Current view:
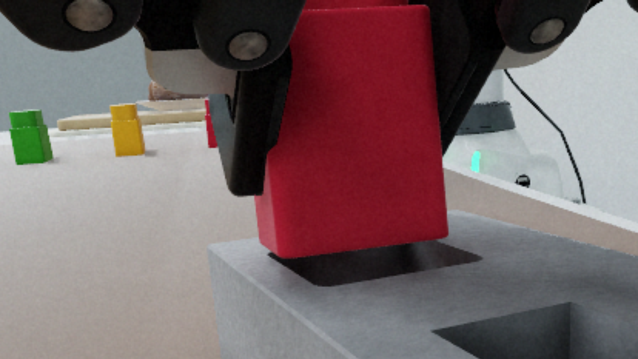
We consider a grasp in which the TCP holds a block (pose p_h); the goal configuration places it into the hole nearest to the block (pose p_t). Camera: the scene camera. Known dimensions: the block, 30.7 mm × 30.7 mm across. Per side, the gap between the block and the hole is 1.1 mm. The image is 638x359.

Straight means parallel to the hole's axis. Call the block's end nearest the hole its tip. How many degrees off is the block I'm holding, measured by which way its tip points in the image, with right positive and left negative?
2°
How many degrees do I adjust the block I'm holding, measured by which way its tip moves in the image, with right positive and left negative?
-2°
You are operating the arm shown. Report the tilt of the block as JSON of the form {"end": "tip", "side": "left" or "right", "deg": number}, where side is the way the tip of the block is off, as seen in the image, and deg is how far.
{"end": "tip", "side": "right", "deg": 2}
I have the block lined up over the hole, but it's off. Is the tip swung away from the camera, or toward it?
Toward the camera.
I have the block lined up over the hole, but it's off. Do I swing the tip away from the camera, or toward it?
Away from the camera.
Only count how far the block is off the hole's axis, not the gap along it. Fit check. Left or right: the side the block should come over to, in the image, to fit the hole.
Right
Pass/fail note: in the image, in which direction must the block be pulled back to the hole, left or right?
Right
